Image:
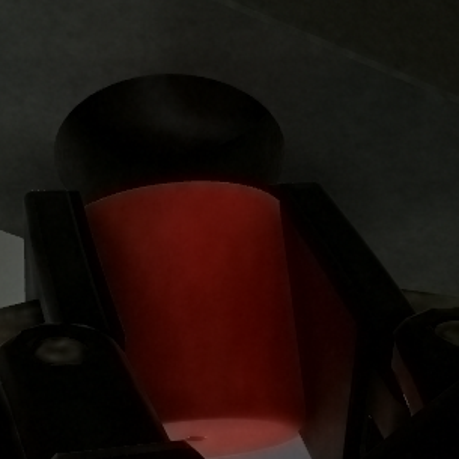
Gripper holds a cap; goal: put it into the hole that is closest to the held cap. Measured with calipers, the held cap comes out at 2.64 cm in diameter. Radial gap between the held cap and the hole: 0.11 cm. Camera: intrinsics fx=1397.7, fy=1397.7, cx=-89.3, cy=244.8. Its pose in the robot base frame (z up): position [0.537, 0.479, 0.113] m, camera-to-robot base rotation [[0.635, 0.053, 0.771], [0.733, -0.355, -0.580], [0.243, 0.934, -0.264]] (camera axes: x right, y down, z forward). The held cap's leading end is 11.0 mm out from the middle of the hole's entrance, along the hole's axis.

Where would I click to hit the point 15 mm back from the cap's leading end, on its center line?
[184, 343]

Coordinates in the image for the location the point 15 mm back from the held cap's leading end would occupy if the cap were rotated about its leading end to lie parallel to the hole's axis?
[170, 323]

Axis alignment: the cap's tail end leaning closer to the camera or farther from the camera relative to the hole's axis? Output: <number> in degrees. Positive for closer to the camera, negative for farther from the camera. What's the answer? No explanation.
-20.1

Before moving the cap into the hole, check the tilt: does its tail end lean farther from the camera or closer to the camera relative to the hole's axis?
Farther

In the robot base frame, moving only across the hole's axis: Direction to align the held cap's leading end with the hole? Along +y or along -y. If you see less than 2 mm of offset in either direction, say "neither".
neither

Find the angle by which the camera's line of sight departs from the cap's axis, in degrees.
69.5

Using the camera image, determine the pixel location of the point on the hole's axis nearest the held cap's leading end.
[166, 223]

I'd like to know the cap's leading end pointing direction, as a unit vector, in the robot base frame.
[0.20, 0.10, -0.98]

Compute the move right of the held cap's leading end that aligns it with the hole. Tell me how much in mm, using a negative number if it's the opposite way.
-0.5

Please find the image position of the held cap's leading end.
[171, 223]

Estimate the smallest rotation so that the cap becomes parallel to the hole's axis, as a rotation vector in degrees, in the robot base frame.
[-5, -20, -3]

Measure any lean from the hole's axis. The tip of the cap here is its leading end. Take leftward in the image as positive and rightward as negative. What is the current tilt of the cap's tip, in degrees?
6.4°

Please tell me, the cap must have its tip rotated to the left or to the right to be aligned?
To the right.

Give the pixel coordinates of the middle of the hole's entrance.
[167, 157]

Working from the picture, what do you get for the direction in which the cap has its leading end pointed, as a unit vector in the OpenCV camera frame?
[-0.04, -0.94, 0.35]

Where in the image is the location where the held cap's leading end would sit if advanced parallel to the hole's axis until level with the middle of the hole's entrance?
[172, 156]

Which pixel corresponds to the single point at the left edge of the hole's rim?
[53, 157]
